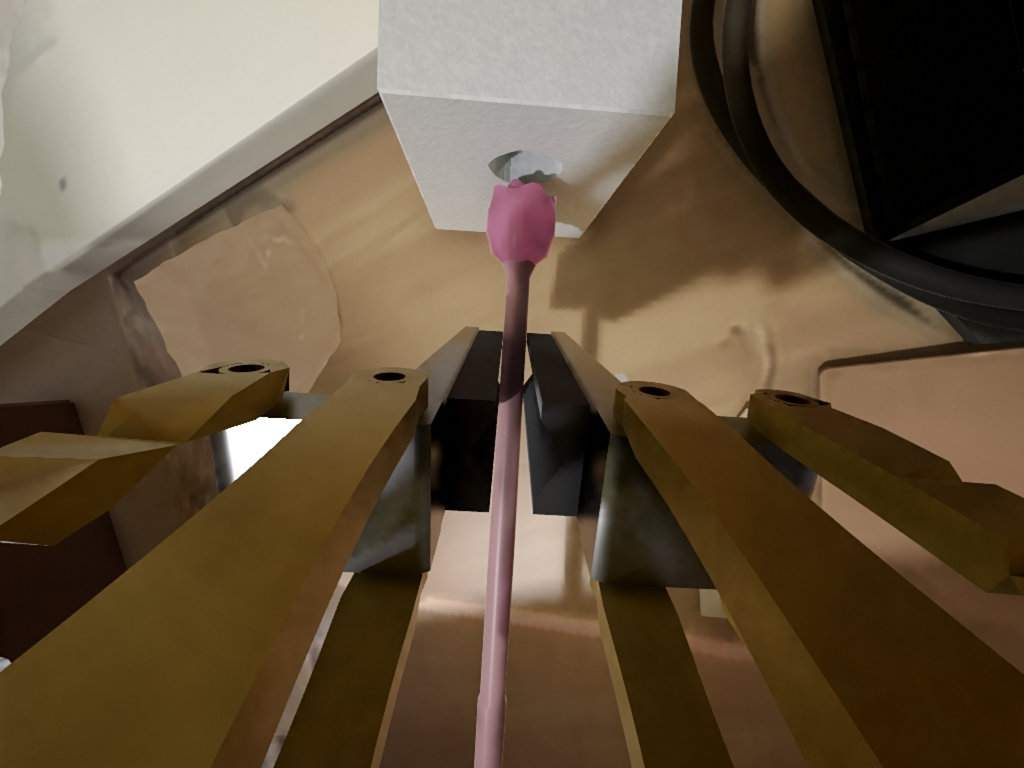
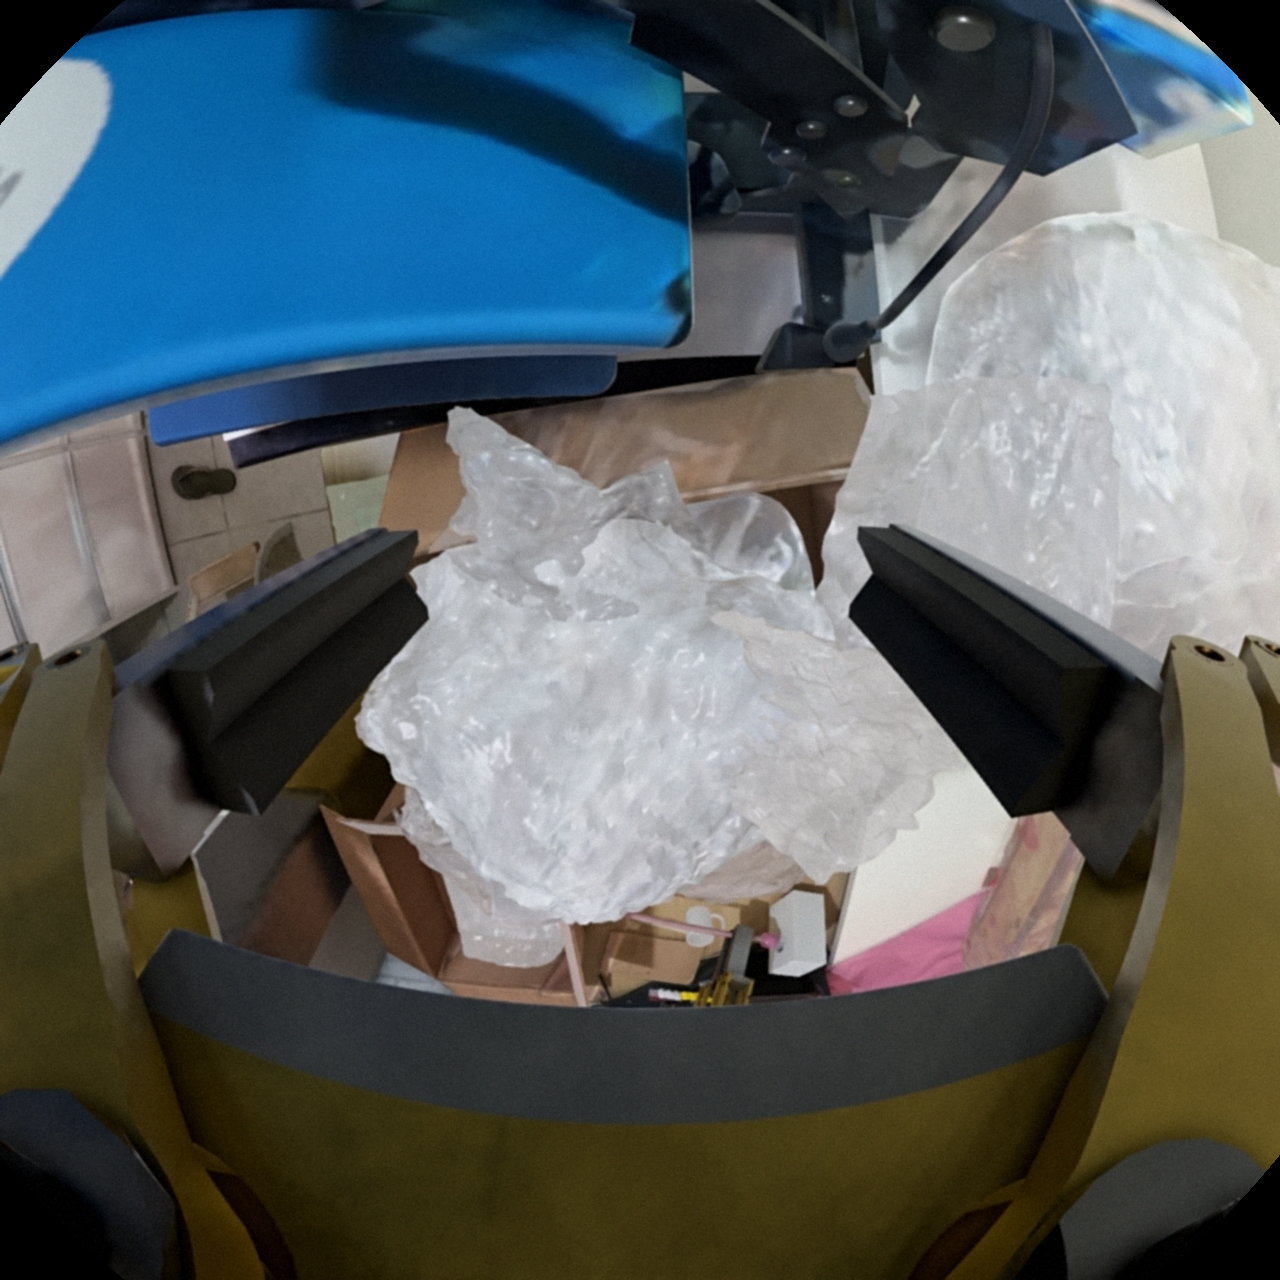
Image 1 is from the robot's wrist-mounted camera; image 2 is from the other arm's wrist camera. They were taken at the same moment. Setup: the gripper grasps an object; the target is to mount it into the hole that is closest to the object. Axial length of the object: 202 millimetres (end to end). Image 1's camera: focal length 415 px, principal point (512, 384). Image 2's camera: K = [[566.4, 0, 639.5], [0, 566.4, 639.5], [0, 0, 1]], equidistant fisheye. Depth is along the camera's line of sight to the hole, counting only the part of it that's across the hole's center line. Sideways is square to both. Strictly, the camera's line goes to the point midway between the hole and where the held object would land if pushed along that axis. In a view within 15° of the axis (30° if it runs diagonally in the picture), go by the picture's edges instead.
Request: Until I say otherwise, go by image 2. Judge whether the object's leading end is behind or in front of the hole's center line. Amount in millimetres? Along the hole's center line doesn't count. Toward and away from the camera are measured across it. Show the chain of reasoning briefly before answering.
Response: Image 2: leading end at (777, 941), hole at (780, 944)
Image 1: leading end at (523, 187), hole at (525, 169)
Let g be the gap along the axis, d the offset away from image 2's camera, and s the offset downward in image 2
s ≈ -3.0 mm
In image 2 it looks 3.9 mm out along the axis: 0.89 g + 0.46 d = 3.9
In image 1 it looks -0.3 mm across the axis (right is positive): 0.91 d + 0.41 s = -0.3
Solving: g = 3.9 mm, d = 1.0 mm
Final answer: Behind, 1.0 mm
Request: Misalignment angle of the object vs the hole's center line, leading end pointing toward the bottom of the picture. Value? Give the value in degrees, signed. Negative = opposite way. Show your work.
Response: Leading end at (777, 941)
50 mm back along its center line: (741, 936)
If it were straight, that would be at (740, 936)
The difference has a component of 0.3 px toward the top of the picture
At about 0.81 px/mm, that's 0.3 / 0.81 = 0.4 mm
Its rear end leans asin(0.4 / 50) = 0° that way
Final answer: 0
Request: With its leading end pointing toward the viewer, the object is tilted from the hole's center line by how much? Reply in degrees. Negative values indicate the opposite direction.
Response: -1
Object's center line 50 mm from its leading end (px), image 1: (513, 357)
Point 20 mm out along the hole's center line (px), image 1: (522, 240)
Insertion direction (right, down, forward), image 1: [0.05, -1.00, -0.06]
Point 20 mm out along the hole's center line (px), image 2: (765, 942)
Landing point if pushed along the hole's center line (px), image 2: (780, 942)
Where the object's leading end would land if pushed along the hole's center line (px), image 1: (524, 174)
